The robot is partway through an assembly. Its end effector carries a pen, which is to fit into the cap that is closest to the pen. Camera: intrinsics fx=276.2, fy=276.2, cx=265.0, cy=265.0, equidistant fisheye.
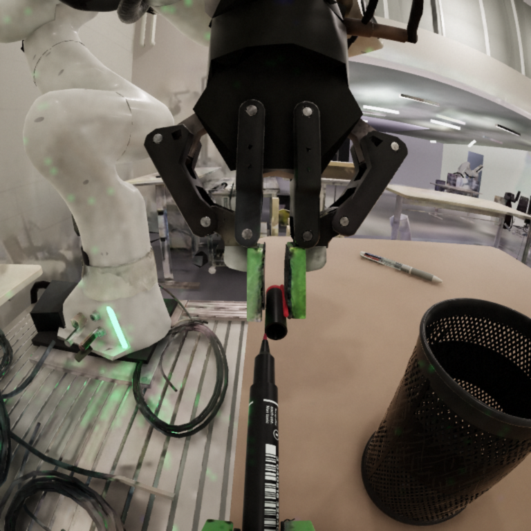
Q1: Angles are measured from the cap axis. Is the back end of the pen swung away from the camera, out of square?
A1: Yes

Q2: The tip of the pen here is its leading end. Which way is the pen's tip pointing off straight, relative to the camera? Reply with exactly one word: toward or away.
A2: toward

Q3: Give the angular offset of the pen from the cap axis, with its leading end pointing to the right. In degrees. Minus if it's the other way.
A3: 0

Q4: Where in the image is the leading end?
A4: x=265, y=333

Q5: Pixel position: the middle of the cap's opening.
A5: x=276, y=331

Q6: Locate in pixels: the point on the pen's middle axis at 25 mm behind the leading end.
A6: x=264, y=377

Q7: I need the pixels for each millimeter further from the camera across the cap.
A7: 1.7

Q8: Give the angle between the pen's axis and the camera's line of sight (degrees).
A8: 45

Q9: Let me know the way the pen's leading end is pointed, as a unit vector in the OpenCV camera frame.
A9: [0.01, -0.52, 0.86]

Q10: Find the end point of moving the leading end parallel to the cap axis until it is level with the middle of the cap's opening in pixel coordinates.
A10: x=265, y=330
